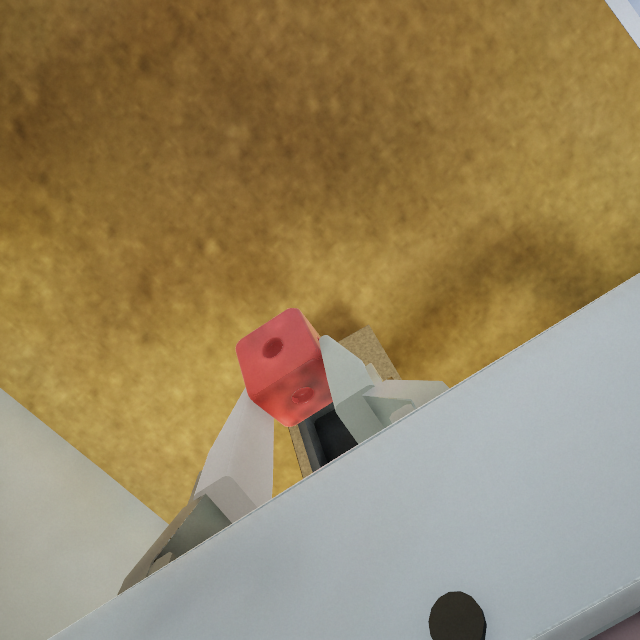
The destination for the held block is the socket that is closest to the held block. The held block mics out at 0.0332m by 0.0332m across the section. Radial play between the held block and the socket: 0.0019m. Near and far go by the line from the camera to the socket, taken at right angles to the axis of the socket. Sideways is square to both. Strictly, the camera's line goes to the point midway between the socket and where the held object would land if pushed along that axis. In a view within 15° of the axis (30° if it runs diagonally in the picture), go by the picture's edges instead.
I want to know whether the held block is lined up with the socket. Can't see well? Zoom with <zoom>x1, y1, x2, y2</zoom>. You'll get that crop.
<zoom>260, 330, 440, 510</zoom>
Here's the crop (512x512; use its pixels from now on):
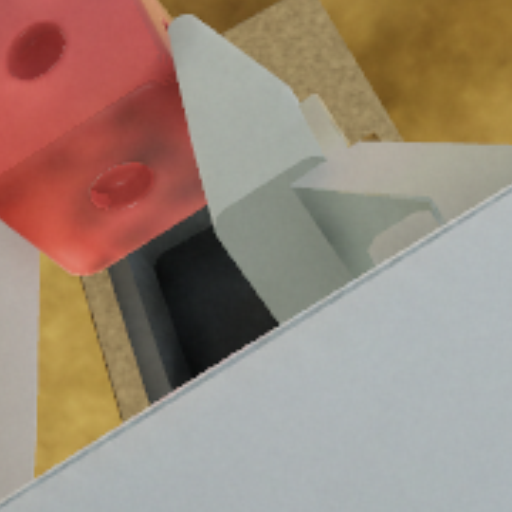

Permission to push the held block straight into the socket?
Not yet. Roll the held block 3° clockwise, as seen from its back end. Move the held block 4.8 mm towards the camera. Then guide it straight in.

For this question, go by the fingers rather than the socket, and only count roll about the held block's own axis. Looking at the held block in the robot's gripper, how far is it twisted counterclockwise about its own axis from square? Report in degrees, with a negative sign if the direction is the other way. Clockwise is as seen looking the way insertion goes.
0

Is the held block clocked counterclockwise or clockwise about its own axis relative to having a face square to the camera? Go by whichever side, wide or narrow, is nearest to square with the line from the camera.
Clockwise

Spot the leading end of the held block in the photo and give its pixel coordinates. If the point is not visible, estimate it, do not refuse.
(137, 155)

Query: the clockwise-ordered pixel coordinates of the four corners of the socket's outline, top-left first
(117, 227), (282, 136), (363, 299), (174, 400)

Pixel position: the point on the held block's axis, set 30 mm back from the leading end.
(45, 60)

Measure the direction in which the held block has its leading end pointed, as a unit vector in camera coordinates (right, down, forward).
[0.42, 0.57, 0.70]

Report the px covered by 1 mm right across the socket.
5.5

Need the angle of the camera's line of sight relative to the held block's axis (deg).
39°

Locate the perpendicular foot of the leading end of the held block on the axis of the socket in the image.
(152, 174)

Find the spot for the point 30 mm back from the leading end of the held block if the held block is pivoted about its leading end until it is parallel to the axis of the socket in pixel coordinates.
(49, 58)

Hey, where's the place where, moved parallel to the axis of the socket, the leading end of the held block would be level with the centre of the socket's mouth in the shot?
(217, 243)
